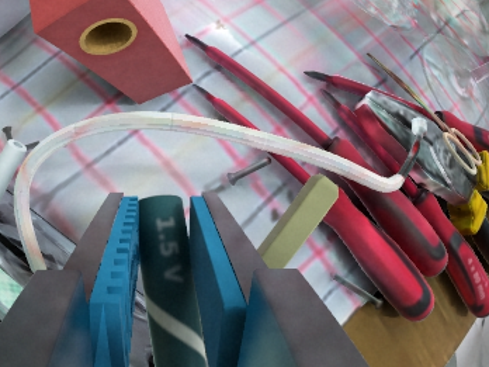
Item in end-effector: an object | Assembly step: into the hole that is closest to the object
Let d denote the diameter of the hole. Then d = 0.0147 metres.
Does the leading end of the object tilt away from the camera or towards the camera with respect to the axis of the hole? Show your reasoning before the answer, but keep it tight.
If it were straight, the object would be seen about 80° from end-on
It's seen about 75° from end-on
Its tail end leans 80 - 75 = 5° towards the camera, so its leading end points away from the camera
Answer: Away

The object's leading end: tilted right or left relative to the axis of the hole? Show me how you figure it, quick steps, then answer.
Leading end at (156, 201)
30 mm back along its center line: (173, 314)
If it were straight, that would be at (186, 310)
The difference has a component of 13.9 px left
At about 3.82 px/mm, that's 13.9 / 3.82 = 3.6 mm
Its tail end leans asin(3.6 / 30) = 7° that way, so its leading end points right
Answer: Right

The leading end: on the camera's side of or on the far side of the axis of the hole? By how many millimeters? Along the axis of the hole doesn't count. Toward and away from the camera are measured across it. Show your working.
Leading end at (156, 201), hole at (108, 37)
Gap along the axis ≈ 54.6 mm
Pushed straight in, it lands at (110, 40)
Its miss has a component of 3.2 px away from the camera
Scale that way ≈ 1.87 px/mm
Offset = 3.2 / 1.87 = 1.7 mm
Answer: Far side, 1.7 mm

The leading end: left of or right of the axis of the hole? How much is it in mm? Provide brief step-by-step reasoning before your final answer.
Leading end at (156, 201), hole at (108, 37)
Gap along the axis ≈ 54.6 mm
Pushed straight in, it lands at (110, 40)
Its miss has a component of 1.1 px right
Scale that way ≈ 3.25 px/mm
Offset = 1.1 / 3.25 = 0.3 mm
Answer: Right, 0.3 mm

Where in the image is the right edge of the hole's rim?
(131, 31)

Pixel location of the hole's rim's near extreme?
(104, 23)

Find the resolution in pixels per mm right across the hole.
3.3

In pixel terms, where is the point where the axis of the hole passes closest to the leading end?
(155, 200)
